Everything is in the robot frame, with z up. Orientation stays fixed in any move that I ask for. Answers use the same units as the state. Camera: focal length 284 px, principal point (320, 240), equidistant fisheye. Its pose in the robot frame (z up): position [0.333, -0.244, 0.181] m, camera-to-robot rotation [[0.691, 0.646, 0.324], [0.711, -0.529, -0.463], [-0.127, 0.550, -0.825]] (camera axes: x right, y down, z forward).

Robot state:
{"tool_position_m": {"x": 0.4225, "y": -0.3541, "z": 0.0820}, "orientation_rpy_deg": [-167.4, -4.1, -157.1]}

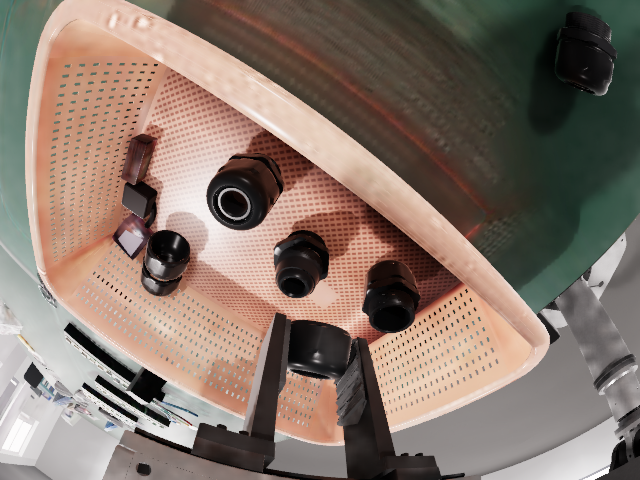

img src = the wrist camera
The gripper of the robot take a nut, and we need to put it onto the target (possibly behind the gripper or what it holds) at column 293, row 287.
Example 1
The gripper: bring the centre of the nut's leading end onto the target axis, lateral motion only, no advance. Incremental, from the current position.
{"x": -0.0193, "y": -0.0098, "z": 0.0000}
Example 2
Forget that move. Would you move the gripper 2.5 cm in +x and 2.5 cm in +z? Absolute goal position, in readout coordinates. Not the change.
{"x": 0.4475, "y": -0.3541, "z": 0.1070}
